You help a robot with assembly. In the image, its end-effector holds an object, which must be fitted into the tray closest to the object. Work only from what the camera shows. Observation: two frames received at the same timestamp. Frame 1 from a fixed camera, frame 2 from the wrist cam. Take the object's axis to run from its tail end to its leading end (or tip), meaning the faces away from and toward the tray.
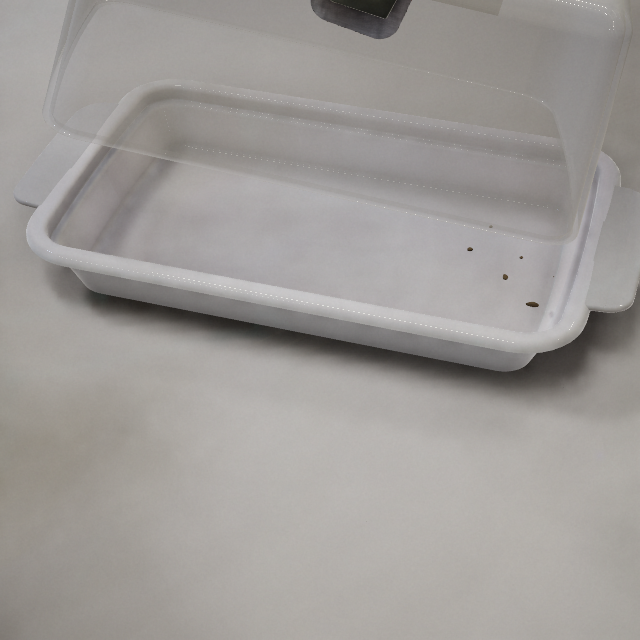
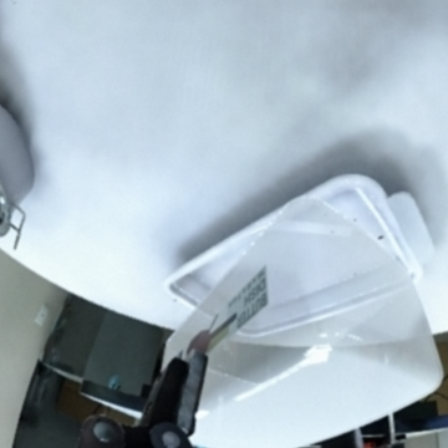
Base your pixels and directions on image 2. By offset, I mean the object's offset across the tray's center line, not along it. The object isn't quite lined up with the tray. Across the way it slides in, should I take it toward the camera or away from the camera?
toward
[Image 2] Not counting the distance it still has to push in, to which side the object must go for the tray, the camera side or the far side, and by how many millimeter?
To the camera side, 1 mm.
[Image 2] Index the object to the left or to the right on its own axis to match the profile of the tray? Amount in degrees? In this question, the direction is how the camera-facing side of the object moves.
right, 13°
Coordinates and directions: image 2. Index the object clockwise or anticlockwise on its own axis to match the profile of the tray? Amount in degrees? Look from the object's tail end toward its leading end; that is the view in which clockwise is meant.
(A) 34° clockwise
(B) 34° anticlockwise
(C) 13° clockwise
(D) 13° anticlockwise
C
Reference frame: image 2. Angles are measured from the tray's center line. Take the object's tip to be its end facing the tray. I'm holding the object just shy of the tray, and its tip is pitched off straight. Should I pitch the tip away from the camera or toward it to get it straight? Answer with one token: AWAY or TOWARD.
TOWARD
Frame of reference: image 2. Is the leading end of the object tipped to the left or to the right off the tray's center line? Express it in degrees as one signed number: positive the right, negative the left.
-4
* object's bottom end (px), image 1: (320, 114)
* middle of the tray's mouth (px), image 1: (330, 194)
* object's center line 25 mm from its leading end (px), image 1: (341, 34)
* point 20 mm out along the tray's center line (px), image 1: (331, 135)
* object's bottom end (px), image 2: (275, 323)
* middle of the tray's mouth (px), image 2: (285, 287)
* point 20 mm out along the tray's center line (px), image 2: (283, 315)
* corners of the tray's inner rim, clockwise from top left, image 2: (162, 288), (362, 178), (421, 281), (248, 337)
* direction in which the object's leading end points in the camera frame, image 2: [-0.01, -0.58, 0.81]
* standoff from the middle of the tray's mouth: 25 mm
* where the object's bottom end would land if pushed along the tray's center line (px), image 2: (278, 287)
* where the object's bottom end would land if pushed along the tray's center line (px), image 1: (320, 187)
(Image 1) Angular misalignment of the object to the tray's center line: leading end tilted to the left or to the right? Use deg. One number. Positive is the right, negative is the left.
-13
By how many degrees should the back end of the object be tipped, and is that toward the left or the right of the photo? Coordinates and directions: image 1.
13°, toward the left.
